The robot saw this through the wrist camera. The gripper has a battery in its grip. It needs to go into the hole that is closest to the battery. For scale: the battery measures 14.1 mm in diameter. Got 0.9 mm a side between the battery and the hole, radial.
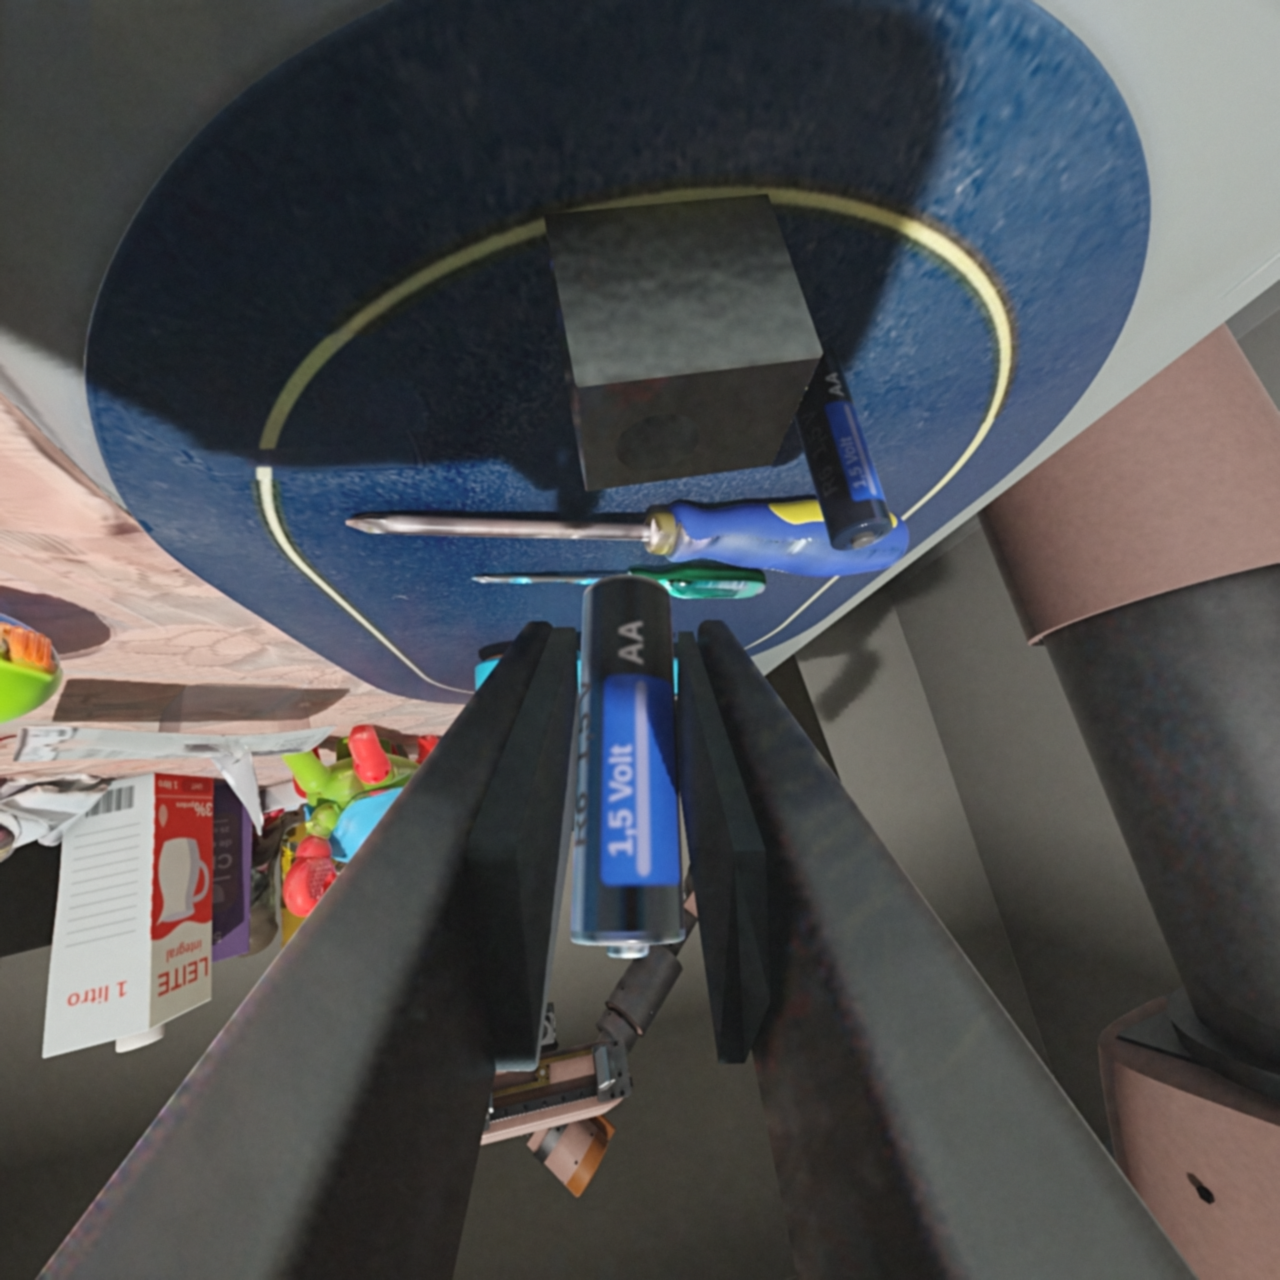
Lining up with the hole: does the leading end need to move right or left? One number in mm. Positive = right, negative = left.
+10.5
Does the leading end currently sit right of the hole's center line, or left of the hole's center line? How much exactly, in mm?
Left, 10.5 mm
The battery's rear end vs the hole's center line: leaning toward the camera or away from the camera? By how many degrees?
Toward, 10°
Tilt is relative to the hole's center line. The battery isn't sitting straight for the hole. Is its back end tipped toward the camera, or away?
Toward
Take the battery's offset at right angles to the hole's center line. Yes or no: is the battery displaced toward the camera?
Yes
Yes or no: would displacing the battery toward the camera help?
No
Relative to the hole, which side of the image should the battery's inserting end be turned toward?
Left
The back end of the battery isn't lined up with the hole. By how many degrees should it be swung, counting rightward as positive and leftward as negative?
+9°
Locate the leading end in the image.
(627, 595)
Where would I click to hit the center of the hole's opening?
(657, 443)
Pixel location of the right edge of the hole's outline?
(700, 433)
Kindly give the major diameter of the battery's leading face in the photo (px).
88 px
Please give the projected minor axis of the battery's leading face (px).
44 px
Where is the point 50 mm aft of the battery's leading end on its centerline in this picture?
(628, 951)
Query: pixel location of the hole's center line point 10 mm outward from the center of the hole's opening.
(668, 490)
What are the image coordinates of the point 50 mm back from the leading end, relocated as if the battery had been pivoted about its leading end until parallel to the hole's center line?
(692, 934)
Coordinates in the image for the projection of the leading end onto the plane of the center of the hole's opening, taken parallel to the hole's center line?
(596, 439)
